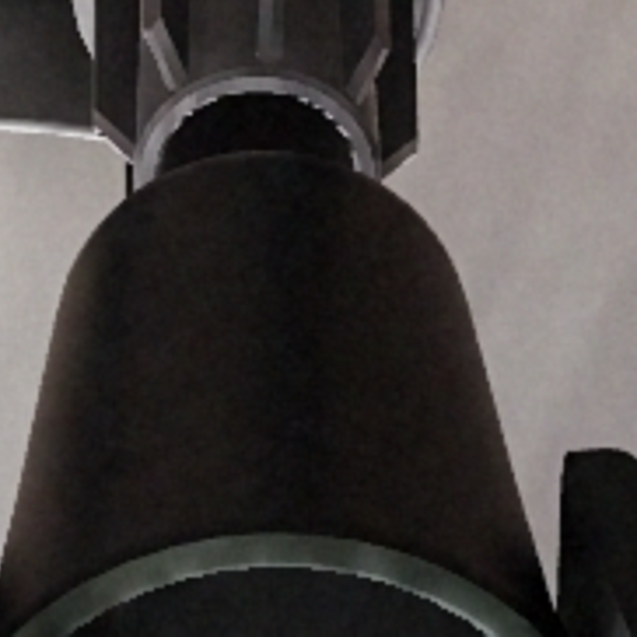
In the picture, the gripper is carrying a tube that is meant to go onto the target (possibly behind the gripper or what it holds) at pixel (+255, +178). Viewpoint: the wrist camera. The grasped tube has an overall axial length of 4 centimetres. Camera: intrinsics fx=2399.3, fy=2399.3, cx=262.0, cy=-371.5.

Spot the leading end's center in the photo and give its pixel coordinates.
(262, 330)

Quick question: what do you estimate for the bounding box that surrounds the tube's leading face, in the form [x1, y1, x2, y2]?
[57, 139, 467, 513]

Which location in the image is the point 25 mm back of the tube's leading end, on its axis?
(269, 613)

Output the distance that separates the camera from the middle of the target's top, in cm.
14.1 cm

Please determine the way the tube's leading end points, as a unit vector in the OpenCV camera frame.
[-0.01, -0.22, 0.98]

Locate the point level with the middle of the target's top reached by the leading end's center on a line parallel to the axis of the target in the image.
(260, 241)

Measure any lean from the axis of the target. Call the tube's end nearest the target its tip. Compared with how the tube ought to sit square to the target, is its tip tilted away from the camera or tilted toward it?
Away from the camera

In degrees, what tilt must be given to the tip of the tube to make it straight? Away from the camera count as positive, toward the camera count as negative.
-8°

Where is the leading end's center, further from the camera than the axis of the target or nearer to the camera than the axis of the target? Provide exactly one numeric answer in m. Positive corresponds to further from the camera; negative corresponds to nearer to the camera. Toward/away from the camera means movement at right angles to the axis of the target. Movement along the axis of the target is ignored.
0.0043

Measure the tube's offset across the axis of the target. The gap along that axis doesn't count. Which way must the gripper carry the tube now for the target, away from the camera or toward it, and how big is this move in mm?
Toward the camera, 4.3 mm.
